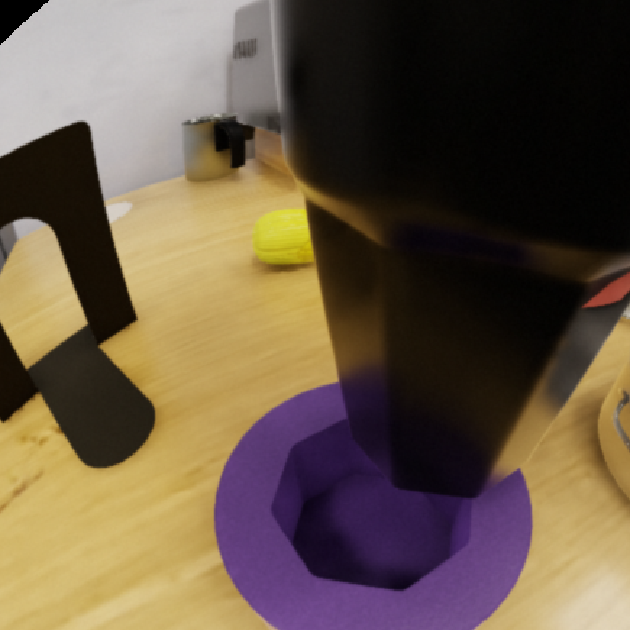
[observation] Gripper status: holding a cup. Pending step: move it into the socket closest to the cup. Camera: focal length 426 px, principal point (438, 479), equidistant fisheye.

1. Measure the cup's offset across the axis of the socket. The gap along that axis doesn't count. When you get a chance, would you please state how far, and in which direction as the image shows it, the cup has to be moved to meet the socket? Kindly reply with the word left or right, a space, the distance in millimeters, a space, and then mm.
left 16 mm
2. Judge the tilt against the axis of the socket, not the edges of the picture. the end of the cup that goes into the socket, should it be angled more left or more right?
left
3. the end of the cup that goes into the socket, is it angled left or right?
right
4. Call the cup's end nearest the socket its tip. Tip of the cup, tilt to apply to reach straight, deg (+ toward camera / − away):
3°
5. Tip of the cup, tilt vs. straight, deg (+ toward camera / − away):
-3°
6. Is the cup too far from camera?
Yes
